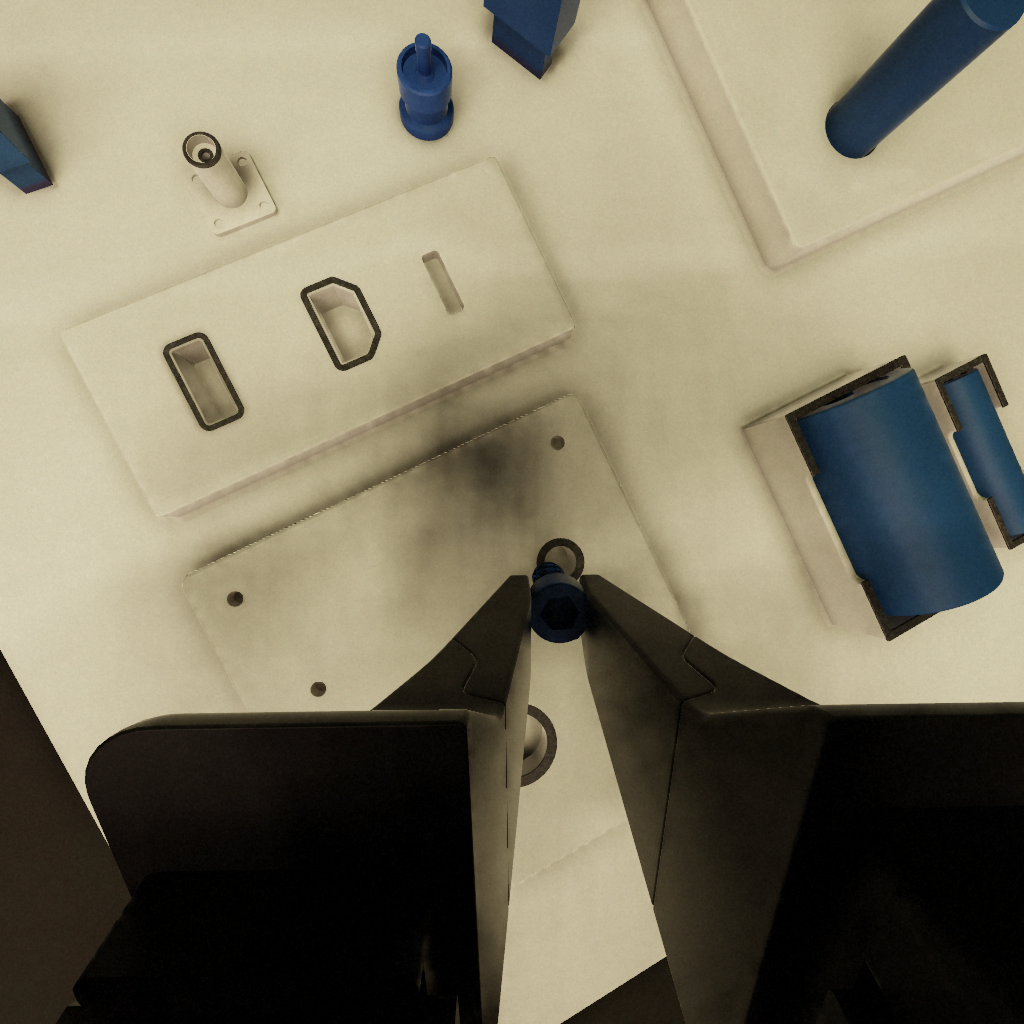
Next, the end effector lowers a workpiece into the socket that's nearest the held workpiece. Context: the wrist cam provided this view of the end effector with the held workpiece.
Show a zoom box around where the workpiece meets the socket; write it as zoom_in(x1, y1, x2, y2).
zoom_in(490, 520, 600, 630)
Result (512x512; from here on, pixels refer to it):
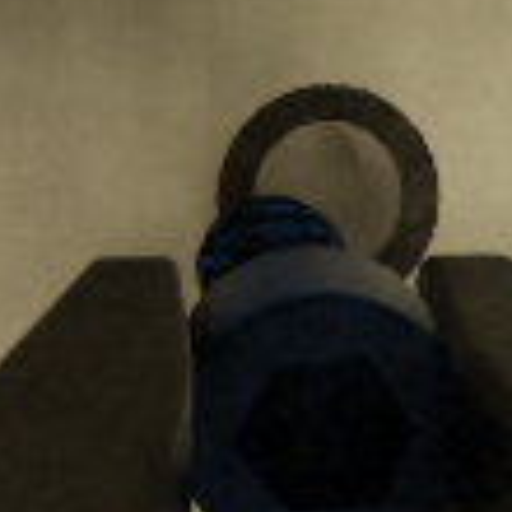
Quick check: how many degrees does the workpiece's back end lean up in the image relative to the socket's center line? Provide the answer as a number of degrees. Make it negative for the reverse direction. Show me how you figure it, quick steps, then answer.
Leading end at [269, 265]
20 mm back along its center line: [302, 371]
If it were straight, that would be at [353, 317]
The difference has a component of 53.7 px down in the image
At about 21.39 px/mm, that's 53.7 / 21.39 = 2.5 mm
Its back end leans asin(2.5 / 20) = 7° that way, so its leading end points up in the image
Final answer: -7
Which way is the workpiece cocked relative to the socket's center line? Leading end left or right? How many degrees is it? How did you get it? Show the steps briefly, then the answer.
Leading end at [269, 265]
20 mm back along its center line: [302, 371]
If it were straight, that would be at [353, 317]
The difference has a component of 49.6 px left
At about 20.94 px/mm, that's 49.6 / 20.94 = 2.4 mm
Its back end leans asin(2.4 / 20) = 7° that way, so its leading end points right
Final answer: Right, 7°
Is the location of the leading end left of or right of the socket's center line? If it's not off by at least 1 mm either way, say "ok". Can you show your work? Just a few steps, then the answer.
Leading end at [269, 265], socket at [329, 198]
Gap along the axis ≈ 3.7 mm
Pushed straight in, it lands at [257, 257]
Its miss has a component of 71.7 px left
Scale that way ≈ 17.21 px/mm
Offset = 71.7 / 17.21 = 4.2 mm
Final answer: Left
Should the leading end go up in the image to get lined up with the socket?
Yes
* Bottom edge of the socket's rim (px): [329, 276]
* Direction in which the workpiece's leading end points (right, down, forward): [0.00, -0.12, 0.99]
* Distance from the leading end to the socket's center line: 5.3 mm
